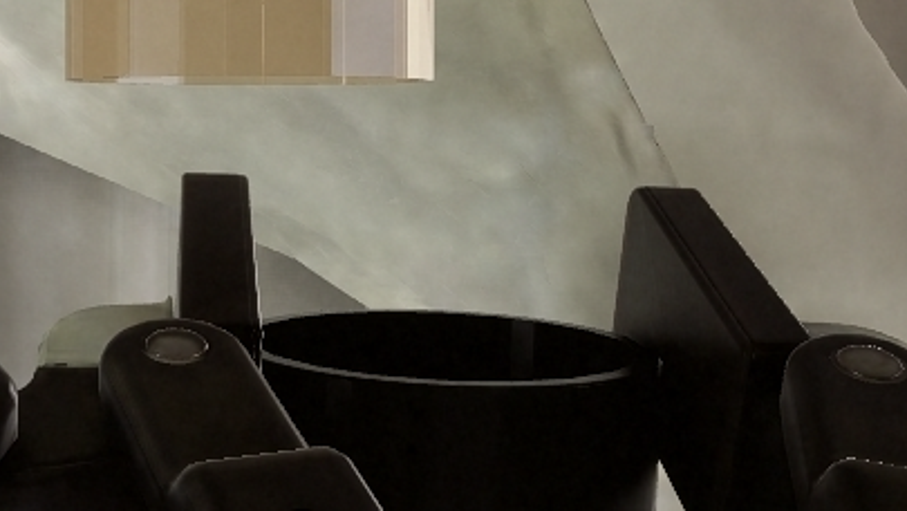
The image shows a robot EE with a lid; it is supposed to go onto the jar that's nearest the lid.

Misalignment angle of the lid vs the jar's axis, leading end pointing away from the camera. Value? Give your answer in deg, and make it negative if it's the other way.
-2
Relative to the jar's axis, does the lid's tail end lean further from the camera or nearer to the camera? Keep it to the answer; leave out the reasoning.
further
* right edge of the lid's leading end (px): (657, 350)
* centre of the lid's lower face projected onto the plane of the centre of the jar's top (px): (443, 85)
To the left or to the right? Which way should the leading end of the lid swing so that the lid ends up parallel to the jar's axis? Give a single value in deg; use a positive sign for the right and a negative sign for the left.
-1
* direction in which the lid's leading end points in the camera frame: [0.02, -1.00, -0.03]
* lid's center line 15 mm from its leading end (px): (436, 486)
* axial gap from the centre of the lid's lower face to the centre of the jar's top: 2.65 cm
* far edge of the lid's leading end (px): (429, 309)
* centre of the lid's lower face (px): (440, 342)
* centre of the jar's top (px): (245, 82)
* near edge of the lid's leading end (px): (455, 385)
